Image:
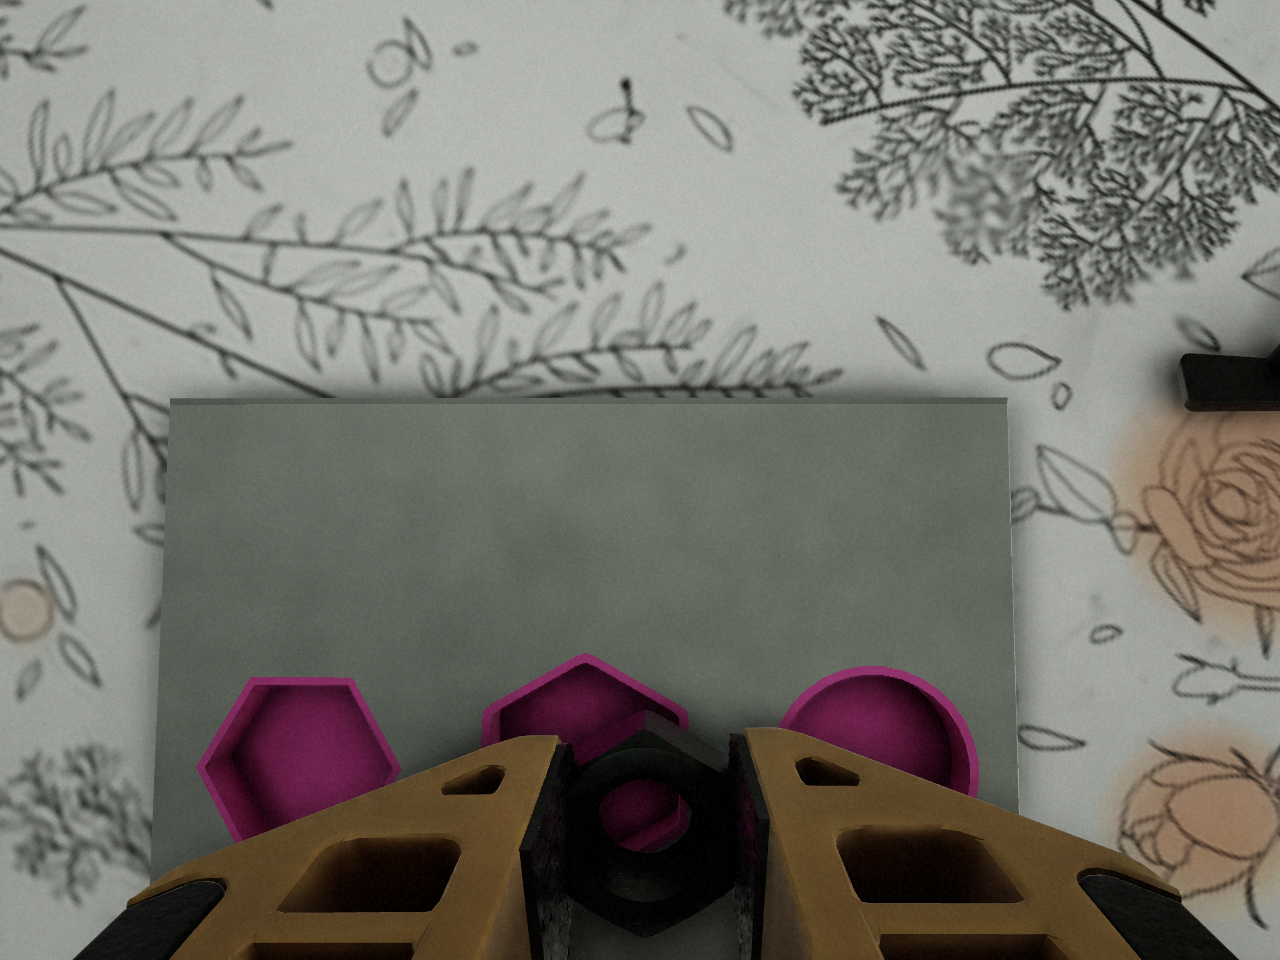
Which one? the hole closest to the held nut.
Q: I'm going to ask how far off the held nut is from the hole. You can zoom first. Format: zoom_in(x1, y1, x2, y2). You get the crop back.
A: zoom_in(420, 430, 950, 960)
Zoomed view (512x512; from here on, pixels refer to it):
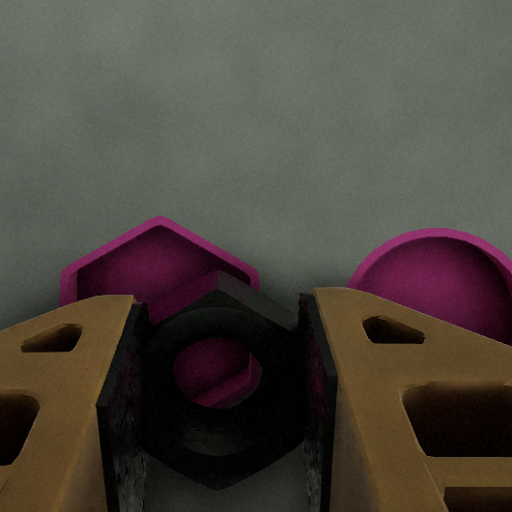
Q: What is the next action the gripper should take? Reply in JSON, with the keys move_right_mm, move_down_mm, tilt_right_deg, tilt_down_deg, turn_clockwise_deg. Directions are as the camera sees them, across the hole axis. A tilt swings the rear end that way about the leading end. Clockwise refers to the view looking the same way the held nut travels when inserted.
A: {"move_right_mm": -6.7, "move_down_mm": -2.5, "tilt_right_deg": 0, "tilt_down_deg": -3, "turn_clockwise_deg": 0}
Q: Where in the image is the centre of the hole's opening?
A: (159, 328)
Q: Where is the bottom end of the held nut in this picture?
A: (218, 358)
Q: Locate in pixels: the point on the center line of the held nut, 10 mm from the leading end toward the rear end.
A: (217, 391)
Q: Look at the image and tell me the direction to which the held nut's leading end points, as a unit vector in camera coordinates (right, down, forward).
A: [0.02, 0.03, 1.00]
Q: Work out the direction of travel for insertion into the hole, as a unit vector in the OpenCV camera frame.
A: [0.02, 0.08, 1.00]
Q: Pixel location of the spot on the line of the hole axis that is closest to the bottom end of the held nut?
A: (156, 335)
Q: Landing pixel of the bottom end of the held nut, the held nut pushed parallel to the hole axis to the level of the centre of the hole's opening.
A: (218, 351)
